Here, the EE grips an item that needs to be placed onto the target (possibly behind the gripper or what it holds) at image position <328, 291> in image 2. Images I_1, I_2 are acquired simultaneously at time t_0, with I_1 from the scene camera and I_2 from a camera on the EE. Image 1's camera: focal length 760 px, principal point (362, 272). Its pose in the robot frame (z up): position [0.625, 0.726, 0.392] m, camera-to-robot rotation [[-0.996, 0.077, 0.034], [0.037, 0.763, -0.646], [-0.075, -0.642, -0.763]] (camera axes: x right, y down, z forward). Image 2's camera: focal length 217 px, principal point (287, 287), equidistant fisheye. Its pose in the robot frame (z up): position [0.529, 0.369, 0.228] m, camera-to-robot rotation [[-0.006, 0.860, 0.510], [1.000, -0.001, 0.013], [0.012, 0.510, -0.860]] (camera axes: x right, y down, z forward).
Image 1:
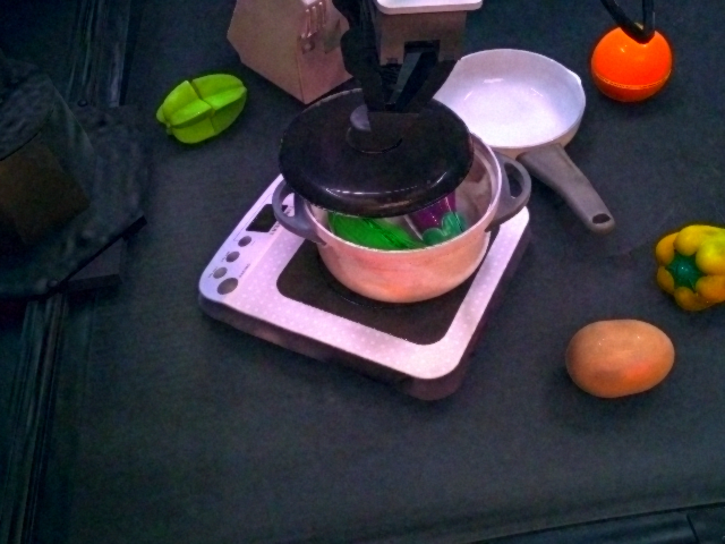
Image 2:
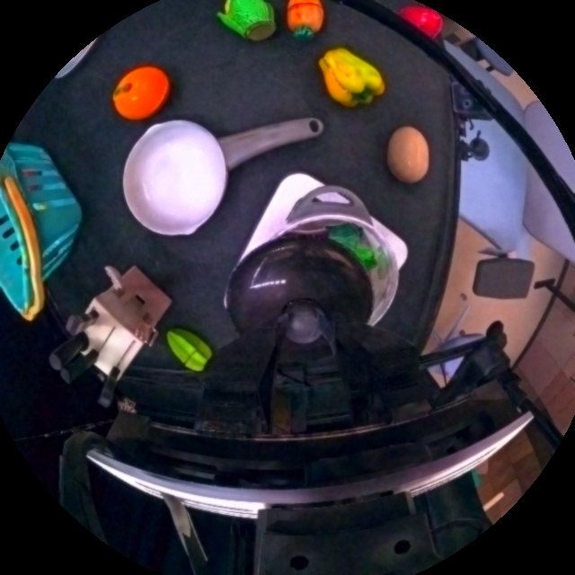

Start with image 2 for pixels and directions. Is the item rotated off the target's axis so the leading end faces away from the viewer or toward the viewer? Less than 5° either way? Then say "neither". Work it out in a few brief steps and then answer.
If it were straight, the item would be seen about 36° from end-on
It's seen about 34° from end-on
Its rear end leans 36 - 34 = 2° toward the viewer, so its leading end points away from the viewer
Answer: neither
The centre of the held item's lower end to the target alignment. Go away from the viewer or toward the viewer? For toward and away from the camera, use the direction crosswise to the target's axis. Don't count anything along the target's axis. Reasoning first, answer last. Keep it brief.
Image 2: leading end at (301, 307), target at (328, 291)
Image 1: leading end at (375, 151), target at (399, 176)
Let g be the gap along the axis, d the offset away from image 2's camera, and s the offset to the right in image 2
s ≈ -23.2 mm
In image 2 it looks 5.1 mm out along the axis: 0.55 g + 0.83 d + 0.11 s = 5.1
In image 1 it looks 15.8 mm out along the axis: 0.73 g - 0.19 d - 0.65 s = 15.8
Solving: g = 2.9 mm, d = 7.3 mm
Answer: Toward
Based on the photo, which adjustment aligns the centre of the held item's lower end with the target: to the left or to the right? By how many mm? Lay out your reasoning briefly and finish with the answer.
Leading end at (301, 307), target at (328, 291)
Gap along the axis ≈ 2.7 mm
Pushed straight on, it lands at (300, 305)
Its miss has a component of 30.3 px to the left
Scale that way ≈ 1.31 px/mm
Offset = 30.3 / 1.31 = 23.1 mm
Answer: Right, 23.1 mm
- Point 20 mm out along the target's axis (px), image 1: (398, 150)
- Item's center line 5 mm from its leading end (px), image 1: (375, 144)
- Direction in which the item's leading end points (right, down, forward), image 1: [0.05, 0.66, 0.75]
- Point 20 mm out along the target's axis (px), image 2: (333, 307)
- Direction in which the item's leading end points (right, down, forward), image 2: [0.01, -0.48, 0.88]
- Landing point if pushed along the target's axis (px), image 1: (375, 154)
